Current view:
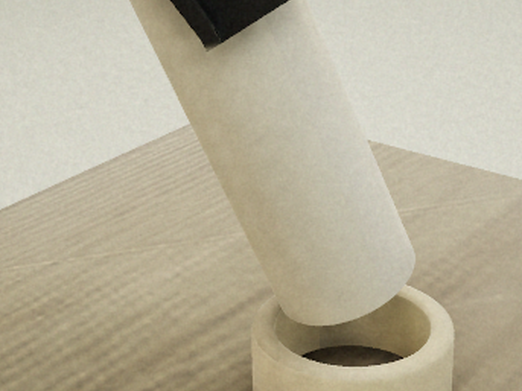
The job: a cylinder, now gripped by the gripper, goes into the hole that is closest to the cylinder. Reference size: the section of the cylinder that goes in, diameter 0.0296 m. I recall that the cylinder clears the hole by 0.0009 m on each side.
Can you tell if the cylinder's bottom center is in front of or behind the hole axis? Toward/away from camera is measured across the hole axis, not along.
behind
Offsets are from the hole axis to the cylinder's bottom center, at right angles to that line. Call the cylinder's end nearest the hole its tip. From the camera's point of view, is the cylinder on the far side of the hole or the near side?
The far side
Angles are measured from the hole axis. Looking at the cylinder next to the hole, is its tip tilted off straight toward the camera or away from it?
Its tip is tilted off away from the camera.
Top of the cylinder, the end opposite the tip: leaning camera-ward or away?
Camera-ward
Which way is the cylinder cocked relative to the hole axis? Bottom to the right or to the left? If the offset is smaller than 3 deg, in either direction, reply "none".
right
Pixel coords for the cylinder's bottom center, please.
[346, 277]
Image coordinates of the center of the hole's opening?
[352, 322]
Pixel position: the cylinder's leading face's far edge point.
[344, 238]
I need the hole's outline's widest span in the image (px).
159 px
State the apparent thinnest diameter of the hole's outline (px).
80 px
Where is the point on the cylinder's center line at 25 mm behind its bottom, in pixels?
[303, 179]
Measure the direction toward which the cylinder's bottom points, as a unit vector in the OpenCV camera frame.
[0.36, 0.81, 0.47]
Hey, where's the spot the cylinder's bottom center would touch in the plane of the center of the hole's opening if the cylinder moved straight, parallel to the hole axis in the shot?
[346, 314]
